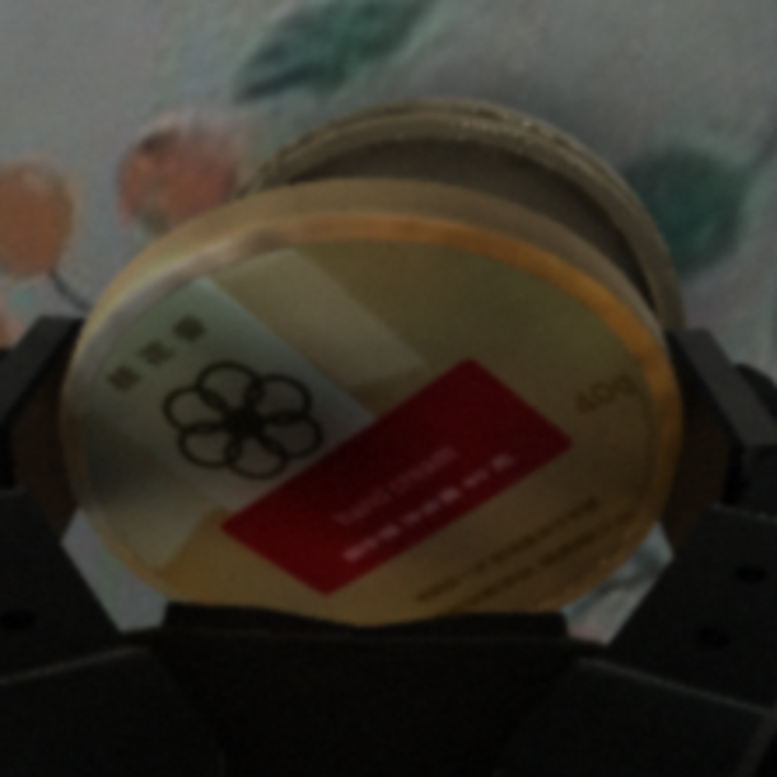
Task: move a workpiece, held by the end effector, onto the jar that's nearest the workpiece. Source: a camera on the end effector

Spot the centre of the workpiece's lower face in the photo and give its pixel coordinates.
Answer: (371, 436)
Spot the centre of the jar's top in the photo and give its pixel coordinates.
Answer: (429, 376)
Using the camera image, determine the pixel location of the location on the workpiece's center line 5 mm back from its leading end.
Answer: (370, 465)
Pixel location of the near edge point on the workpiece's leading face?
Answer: (419, 178)
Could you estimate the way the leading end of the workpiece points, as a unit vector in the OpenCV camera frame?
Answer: [0.05, -0.46, 0.89]
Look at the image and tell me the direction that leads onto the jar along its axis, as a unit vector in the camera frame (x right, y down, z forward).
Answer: [0.13, -0.13, 0.98]
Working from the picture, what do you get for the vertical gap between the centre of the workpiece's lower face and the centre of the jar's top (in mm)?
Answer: 19.8 mm
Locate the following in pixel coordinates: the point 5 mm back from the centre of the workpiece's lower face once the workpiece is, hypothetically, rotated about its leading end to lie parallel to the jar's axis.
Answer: (367, 453)
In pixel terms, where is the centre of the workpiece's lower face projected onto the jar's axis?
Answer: (423, 434)
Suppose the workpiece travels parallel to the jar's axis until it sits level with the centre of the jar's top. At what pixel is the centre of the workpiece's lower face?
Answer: (383, 378)
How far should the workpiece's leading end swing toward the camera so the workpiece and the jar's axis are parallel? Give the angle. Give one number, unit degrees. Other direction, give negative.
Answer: -19
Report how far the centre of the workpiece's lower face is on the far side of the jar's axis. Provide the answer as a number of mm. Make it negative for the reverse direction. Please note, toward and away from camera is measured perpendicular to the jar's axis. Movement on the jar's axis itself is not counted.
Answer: 1.3
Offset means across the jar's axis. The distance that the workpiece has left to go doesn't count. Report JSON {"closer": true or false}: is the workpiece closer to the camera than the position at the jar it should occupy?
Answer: {"closer": false}
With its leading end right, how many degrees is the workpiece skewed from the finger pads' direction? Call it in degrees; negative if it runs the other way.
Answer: 0
